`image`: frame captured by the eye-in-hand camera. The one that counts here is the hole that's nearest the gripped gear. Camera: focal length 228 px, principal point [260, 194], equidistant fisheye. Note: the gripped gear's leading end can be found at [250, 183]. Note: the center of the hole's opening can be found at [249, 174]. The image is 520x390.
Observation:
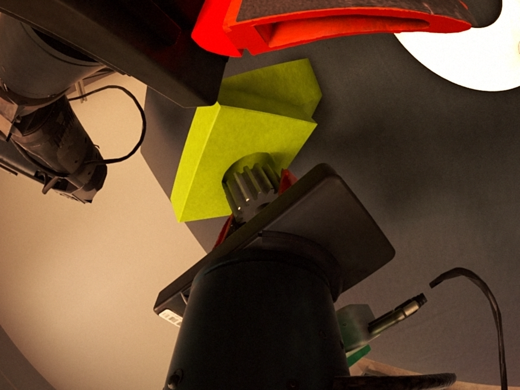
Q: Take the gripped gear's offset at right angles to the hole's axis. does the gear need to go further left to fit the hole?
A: no
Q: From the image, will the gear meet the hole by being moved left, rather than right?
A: No
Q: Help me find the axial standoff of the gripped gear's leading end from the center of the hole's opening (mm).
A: 8.4 mm
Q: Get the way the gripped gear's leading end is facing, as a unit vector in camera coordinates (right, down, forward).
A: [-0.39, -0.73, 0.56]
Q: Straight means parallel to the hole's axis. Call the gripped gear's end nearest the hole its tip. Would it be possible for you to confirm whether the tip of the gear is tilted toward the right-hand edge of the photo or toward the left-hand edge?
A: It is tilted toward the right-hand edge.
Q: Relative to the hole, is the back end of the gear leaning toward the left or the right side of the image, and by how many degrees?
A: Toward the left side, 2 degrees
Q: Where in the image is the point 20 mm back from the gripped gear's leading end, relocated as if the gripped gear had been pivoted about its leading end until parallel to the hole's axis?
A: [262, 204]
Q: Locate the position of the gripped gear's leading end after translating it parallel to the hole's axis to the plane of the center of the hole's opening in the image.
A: [245, 175]
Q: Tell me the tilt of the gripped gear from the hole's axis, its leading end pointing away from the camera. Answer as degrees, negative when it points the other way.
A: 6
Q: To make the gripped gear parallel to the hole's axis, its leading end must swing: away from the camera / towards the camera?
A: towards
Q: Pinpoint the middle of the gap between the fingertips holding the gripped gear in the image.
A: [260, 195]
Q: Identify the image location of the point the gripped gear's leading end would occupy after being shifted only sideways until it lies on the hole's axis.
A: [254, 182]
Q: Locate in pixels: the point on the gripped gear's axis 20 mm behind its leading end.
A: [261, 203]
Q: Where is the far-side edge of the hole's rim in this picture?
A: [257, 187]
